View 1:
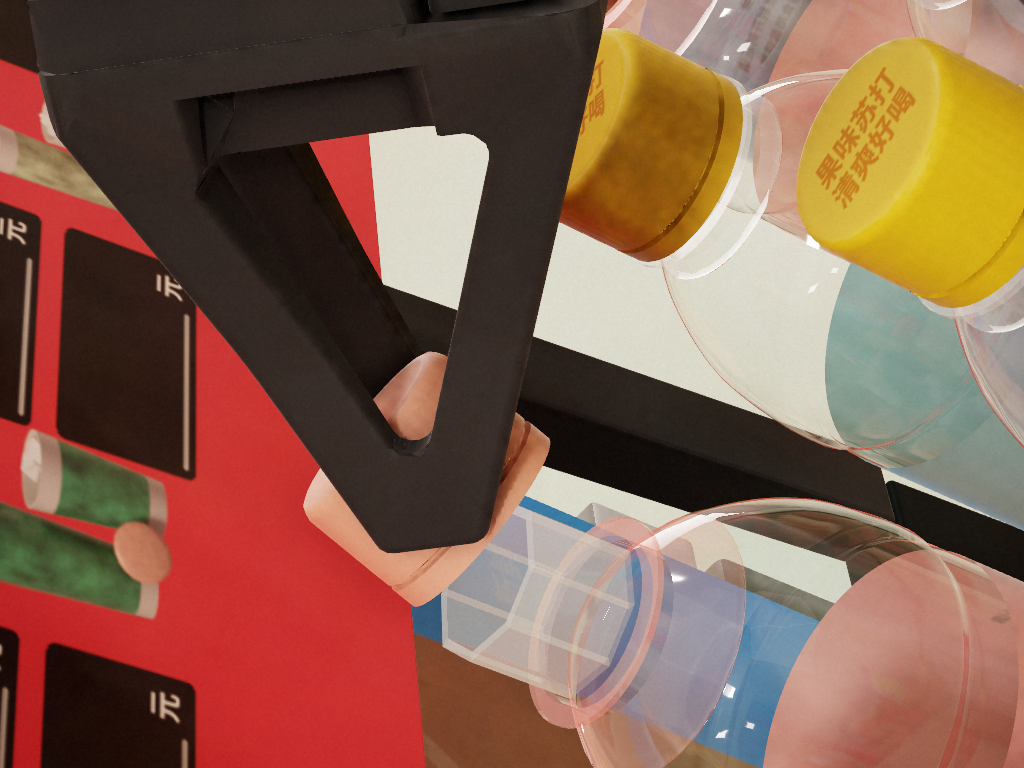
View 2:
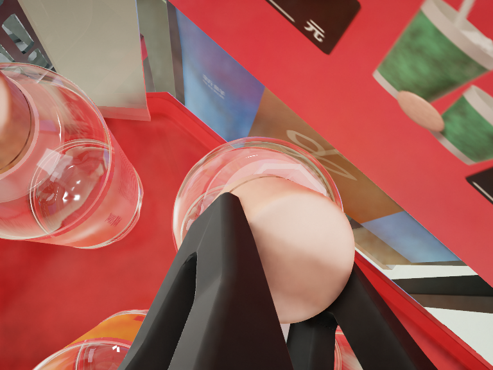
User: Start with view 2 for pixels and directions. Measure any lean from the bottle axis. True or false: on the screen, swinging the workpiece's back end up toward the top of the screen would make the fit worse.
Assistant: False
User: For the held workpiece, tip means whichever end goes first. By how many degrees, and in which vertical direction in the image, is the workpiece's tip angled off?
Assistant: 17° up
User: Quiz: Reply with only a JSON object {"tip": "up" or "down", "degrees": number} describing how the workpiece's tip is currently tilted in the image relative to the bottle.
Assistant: {"tip": "up", "degrees": 17}
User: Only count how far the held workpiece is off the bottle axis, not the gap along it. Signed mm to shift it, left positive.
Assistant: -6.8 mm
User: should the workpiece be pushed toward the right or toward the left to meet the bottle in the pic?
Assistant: toward the right
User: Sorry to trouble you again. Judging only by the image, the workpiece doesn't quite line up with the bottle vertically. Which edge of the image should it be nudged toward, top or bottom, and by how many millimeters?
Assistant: Top, 7.4 mm
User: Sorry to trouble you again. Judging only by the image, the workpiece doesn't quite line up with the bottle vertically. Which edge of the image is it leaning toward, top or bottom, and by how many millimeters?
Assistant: Bottom, 7.4 mm
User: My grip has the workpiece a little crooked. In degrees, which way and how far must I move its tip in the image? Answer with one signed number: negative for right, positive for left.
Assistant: -16°
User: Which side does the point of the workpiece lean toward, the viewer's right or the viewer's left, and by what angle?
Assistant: The viewer's left, 16°
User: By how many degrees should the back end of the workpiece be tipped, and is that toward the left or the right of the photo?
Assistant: 16°, toward the left.
